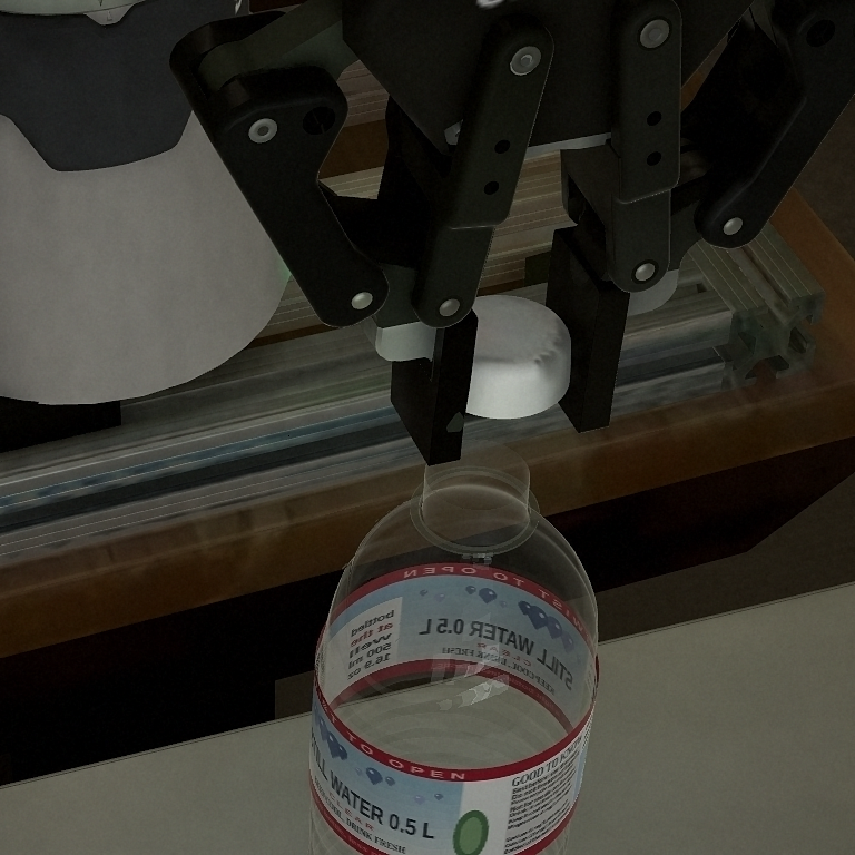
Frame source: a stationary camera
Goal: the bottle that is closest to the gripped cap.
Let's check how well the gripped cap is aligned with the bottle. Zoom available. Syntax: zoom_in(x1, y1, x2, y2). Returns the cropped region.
zoom_in(360, 290, 670, 600)
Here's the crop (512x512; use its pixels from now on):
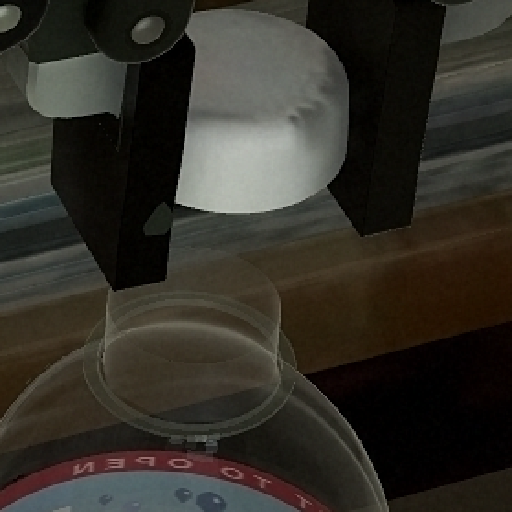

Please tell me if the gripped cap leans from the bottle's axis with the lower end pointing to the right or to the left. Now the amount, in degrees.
right, 1 deg

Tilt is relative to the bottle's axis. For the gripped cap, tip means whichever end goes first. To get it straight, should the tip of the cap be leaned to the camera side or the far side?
Lean it 3° to the far side.

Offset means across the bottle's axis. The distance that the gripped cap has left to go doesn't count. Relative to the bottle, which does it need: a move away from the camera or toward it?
away

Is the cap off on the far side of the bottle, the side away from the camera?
No

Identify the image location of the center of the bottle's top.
(194, 304)

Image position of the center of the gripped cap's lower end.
(230, 145)

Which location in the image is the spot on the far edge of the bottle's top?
(198, 246)

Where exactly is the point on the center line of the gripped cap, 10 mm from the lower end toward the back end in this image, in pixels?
(234, 79)

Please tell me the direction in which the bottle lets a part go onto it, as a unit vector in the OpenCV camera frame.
[-0.05, 0.75, 0.66]

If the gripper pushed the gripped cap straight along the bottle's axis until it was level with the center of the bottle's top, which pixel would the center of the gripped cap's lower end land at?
(215, 331)

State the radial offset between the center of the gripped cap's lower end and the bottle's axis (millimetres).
6 mm
